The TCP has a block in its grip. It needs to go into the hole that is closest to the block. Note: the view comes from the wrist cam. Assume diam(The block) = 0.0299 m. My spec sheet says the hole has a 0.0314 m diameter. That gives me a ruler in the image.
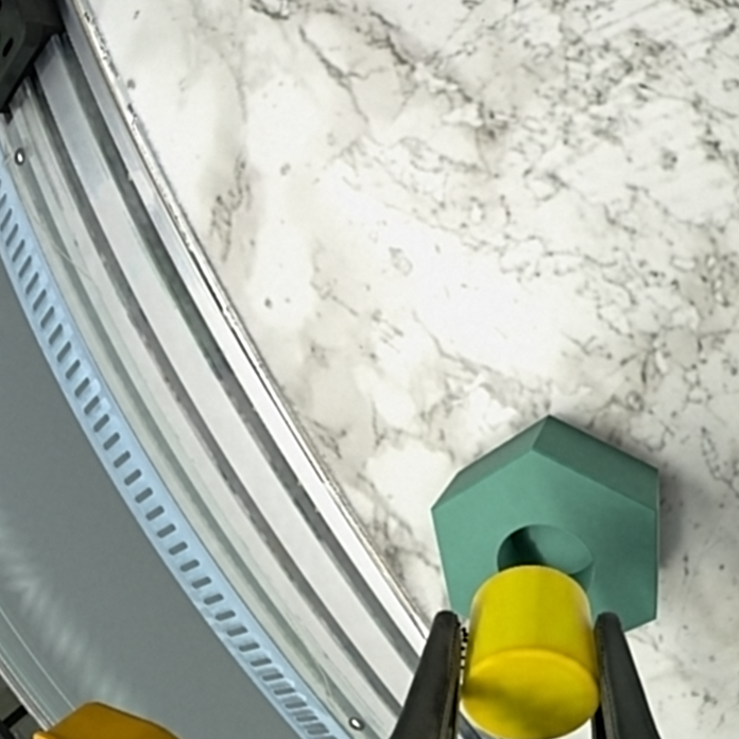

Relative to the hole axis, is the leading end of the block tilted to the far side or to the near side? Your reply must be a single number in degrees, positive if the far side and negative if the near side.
3

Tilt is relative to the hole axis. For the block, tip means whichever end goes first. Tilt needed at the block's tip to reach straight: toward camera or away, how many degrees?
Toward, 3°

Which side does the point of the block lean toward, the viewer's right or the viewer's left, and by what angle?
The viewer's left, 12°

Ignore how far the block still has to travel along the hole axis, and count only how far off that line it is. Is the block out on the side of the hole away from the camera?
No

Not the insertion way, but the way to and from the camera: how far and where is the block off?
12.0 mm too close to the camera
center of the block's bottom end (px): (530, 612)
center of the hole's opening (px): (545, 567)
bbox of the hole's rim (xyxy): [496, 524, 594, 606]
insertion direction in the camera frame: [0.26, -0.40, 0.88]
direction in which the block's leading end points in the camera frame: [0.05, -0.41, 0.91]
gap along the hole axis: 37.5 mm
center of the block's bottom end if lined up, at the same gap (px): (518, 644)
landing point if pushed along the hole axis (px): (555, 536)
